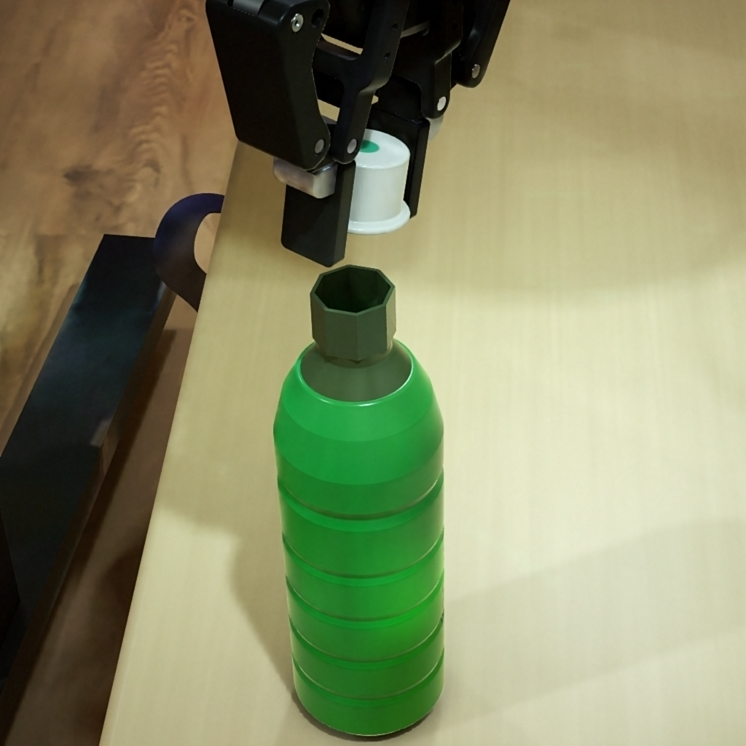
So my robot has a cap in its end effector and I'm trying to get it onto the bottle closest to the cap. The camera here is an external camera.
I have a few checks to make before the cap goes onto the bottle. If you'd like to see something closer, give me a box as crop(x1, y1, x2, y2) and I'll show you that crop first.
crop(220, 70, 480, 330)
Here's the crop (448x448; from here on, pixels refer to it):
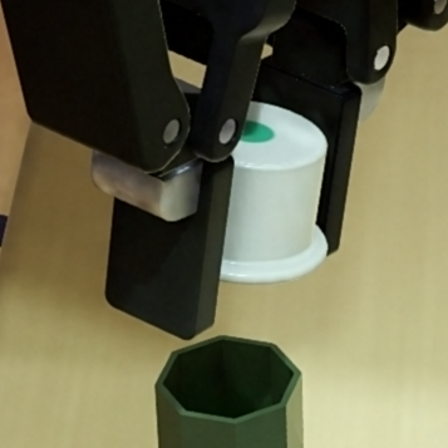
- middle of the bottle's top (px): (228, 378)
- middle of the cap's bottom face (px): (232, 242)
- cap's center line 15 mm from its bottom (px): (242, 171)
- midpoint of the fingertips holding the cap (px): (222, 281)
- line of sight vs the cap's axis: 64 deg
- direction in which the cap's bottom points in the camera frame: [-0.13, 0.85, 0.51]
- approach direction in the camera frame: [0.02, 0.77, 0.64]
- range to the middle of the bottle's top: 62.3 cm
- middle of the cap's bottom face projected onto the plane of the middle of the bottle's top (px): (237, 382)

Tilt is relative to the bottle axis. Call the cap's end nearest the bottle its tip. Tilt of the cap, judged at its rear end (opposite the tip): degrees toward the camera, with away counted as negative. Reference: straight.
-8°

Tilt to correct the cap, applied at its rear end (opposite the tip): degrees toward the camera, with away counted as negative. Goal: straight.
8°

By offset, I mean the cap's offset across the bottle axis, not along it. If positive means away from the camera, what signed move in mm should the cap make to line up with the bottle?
+2 mm

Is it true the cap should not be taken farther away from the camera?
No

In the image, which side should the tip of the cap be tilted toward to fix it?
Right
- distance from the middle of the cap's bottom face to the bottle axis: 2 mm
